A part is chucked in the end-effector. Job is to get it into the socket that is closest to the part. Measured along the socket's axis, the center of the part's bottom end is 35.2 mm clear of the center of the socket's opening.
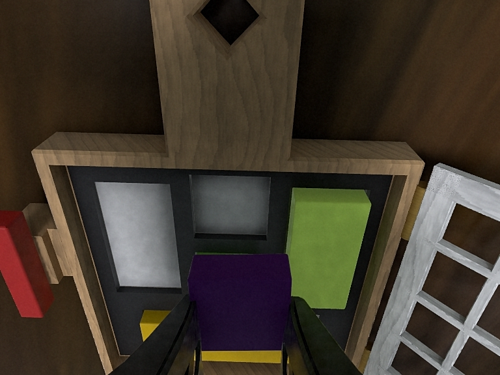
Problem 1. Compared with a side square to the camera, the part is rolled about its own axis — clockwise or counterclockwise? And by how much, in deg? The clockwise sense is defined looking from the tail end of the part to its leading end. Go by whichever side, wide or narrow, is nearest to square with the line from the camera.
counterclockwise, 3°
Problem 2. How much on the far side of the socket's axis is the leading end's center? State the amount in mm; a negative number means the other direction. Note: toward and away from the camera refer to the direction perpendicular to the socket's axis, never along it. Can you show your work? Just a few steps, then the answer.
Leading end at (241, 289), socket at (230, 209)
Gap along the axis ≈ 35.2 mm
Pushed straight in, it lands at (244, 220)
Its miss has a component of 9.4 px away from the camera
Scale that way ≈ 2.1 px/mm
Offset = 9.4 / 2.1 = 4.5 mm
So: +4.5
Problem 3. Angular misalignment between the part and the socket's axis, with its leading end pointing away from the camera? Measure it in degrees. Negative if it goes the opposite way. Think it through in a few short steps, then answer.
Leading end at (241, 289)
10 mm back along its center line: (240, 314)
If it were straight, that would be at (240, 317)
The difference has a component of 2.1 px towards the camera
At about 2.39 px/mm, that's 2.1 / 2.39 = 0.9 mm
Its tail end leans asin(0.9 / 10) = 5° that way, so its leading end points away from the camera
So: +5
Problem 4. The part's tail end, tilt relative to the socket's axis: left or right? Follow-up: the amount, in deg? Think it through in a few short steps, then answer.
Leading end at (241, 289)
10 mm back along its center line: (240, 314)
If it were straight, that would be at (240, 317)
The difference has a component of 0.2 px right
At about 3.6 px/mm, that's 0.2 / 3.6 = 0.1 mm
Its tail end leans asin(0.1 / 10) = 1° that way, so its leading end points left
So: right, 1°
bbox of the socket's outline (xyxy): [188, 174, 271, 240]
